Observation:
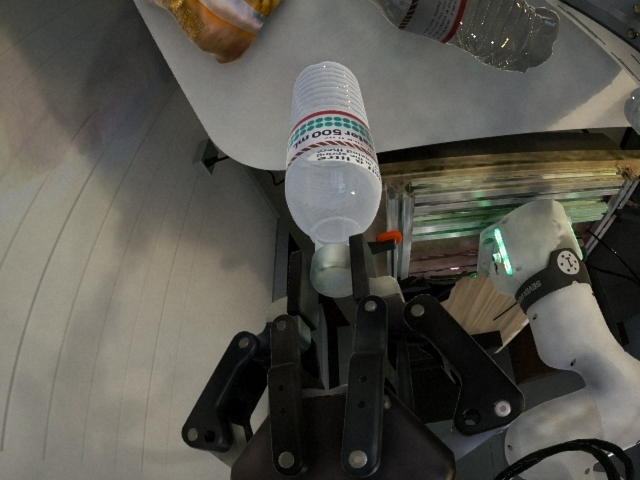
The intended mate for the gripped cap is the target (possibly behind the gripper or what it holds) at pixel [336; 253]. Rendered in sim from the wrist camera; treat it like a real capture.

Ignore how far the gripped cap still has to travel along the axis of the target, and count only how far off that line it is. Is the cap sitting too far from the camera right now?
No

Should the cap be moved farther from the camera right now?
Yes

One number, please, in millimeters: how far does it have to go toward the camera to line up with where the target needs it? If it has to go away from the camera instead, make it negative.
-6 mm

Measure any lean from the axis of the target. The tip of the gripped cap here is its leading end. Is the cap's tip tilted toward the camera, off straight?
No.

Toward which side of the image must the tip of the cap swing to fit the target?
Left

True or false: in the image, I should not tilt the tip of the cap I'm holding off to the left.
False

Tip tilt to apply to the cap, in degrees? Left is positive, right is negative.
+3.7°
